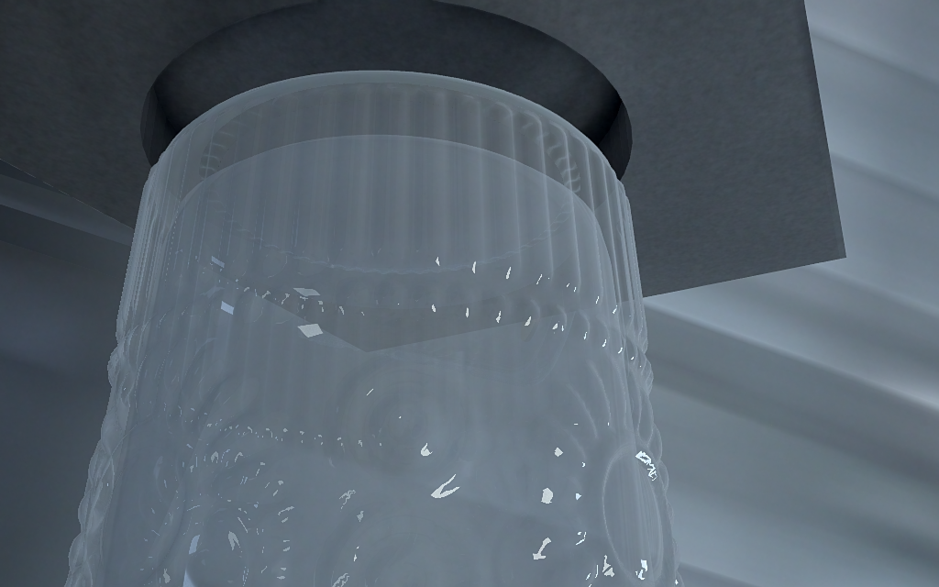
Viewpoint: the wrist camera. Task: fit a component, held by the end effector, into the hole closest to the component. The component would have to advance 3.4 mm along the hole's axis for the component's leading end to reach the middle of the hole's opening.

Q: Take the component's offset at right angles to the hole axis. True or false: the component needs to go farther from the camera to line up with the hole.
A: False
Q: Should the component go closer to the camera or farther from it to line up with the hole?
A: Closer
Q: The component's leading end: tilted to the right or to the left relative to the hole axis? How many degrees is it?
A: right, 0.8°
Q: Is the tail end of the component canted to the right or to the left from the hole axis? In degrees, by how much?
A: left, 0.8°
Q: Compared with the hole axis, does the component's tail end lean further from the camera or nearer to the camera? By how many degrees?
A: further, 0.7°
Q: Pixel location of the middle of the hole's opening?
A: (392, 168)
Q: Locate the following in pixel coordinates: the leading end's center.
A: (393, 197)
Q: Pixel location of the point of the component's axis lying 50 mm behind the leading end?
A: (384, 528)
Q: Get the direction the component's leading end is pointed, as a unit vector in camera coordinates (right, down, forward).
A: [-0.01, -0.92, 0.39]
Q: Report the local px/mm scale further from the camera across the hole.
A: 3.5
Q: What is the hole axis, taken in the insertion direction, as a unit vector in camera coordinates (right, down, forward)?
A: [-0.03, -0.92, 0.40]
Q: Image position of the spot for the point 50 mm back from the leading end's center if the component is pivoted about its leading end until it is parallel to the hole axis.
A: (389, 527)
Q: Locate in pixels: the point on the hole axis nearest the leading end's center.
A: (392, 187)
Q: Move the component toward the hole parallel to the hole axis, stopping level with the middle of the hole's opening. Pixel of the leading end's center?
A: (393, 178)
